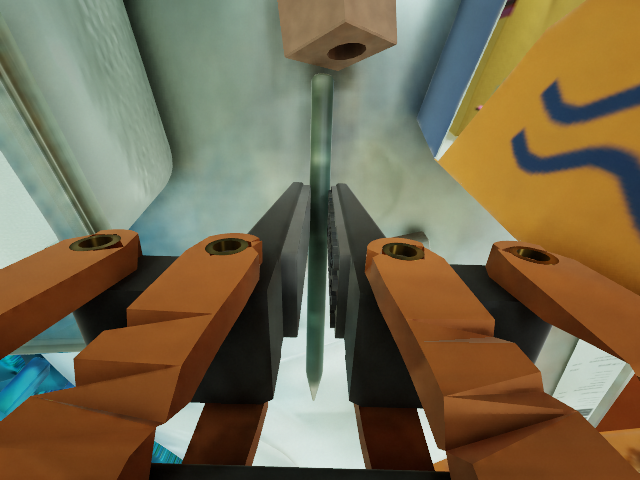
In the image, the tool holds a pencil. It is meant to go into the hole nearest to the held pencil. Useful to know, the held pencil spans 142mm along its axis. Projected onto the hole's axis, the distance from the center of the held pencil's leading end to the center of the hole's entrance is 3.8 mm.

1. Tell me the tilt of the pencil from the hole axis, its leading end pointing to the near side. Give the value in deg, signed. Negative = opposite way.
-2
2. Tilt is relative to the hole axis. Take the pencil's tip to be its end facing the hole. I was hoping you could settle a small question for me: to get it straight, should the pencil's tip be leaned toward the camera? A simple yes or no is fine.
Yes
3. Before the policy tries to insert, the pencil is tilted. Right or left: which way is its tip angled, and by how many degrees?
Right, 8 degrees
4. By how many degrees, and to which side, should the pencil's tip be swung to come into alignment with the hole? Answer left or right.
8 degrees, left
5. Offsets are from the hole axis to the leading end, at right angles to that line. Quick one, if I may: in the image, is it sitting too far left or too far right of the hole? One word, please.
left
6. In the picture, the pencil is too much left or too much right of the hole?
Too much left
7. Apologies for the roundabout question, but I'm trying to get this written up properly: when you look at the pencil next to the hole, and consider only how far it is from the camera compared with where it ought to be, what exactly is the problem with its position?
It's too far from the camera
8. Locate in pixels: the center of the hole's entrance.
[346, 52]
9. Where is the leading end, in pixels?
[322, 76]
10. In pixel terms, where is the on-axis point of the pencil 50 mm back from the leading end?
[318, 212]
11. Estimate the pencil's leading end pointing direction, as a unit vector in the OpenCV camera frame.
[0.03, -0.97, -0.23]
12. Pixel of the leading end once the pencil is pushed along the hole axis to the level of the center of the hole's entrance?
[321, 65]
